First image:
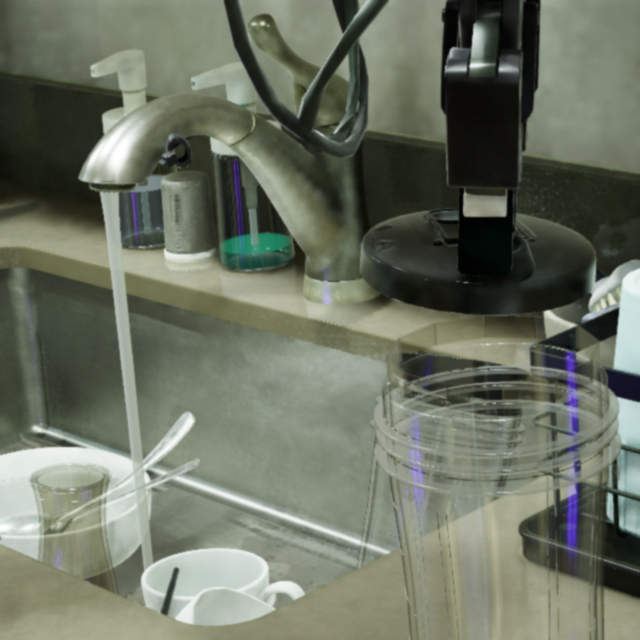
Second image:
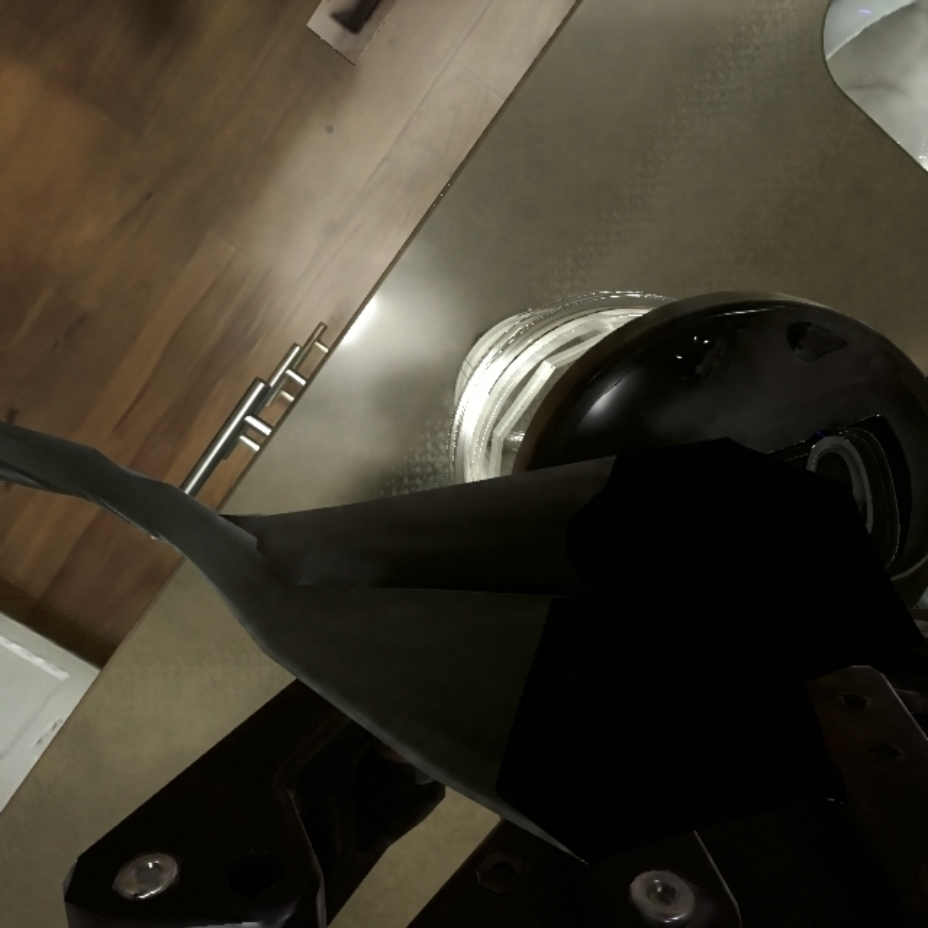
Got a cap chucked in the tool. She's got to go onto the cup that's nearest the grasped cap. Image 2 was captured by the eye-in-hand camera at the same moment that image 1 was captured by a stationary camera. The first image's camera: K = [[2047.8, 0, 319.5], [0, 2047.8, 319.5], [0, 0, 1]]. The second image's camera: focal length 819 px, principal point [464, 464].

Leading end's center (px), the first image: [476, 274]
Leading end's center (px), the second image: [718, 505]
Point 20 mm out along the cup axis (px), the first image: [490, 303]
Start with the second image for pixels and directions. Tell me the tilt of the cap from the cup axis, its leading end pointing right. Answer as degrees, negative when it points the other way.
2
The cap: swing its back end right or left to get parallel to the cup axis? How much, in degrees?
Right, 2°
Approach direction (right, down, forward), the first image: [0.07, 0.95, 0.32]
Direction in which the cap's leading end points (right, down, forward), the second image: [-0.07, -0.33, 0.94]
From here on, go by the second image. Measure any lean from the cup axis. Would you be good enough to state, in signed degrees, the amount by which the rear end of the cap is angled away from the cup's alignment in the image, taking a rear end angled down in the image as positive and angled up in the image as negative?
+6°
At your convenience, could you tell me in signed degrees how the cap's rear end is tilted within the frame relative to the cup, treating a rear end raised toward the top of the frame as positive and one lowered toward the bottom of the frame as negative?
-6°
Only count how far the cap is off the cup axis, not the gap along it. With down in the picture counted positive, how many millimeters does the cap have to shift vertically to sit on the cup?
5.5 mm
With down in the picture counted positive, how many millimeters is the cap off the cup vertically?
-5.5 mm
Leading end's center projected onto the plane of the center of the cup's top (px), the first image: [480, 345]
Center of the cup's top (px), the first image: [492, 348]
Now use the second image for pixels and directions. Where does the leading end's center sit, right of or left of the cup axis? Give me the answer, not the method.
Right
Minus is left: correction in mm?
-4.8 mm
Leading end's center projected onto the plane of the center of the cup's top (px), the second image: [672, 472]
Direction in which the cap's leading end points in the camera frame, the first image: [-0.03, 0.93, 0.36]
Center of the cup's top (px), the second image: [653, 493]
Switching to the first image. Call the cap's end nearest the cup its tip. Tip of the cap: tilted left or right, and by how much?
Left by 6°
